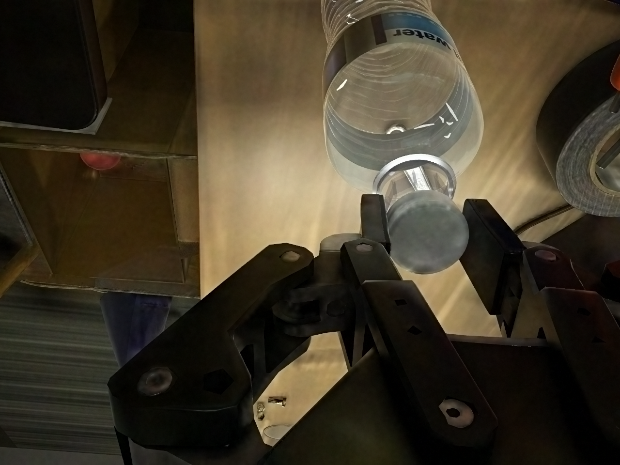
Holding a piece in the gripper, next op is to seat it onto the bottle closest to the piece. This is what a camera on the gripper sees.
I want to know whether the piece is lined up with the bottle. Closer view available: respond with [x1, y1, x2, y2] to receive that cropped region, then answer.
[340, 160, 470, 290]
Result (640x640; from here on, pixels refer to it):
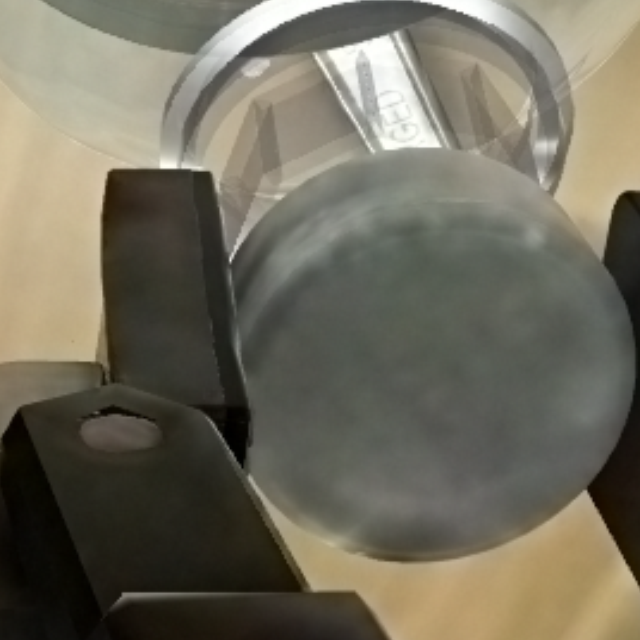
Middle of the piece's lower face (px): (403, 327)
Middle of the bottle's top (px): (385, 238)
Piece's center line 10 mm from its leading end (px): (428, 395)
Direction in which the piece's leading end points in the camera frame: [0.04, -0.46, 0.89]
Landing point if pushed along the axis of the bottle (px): (391, 263)
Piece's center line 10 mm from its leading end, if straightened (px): (424, 436)
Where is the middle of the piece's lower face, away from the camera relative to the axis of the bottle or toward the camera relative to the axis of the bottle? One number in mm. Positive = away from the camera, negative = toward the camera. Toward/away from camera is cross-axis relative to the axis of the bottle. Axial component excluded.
2.6
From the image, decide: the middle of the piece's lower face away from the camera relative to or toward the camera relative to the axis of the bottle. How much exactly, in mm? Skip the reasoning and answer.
Away, 2.6 mm
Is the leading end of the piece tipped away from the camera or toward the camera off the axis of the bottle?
Away
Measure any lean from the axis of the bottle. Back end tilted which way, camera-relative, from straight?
Toward the camera.
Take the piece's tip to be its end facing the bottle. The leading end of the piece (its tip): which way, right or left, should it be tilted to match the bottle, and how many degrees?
Right, 4.5°
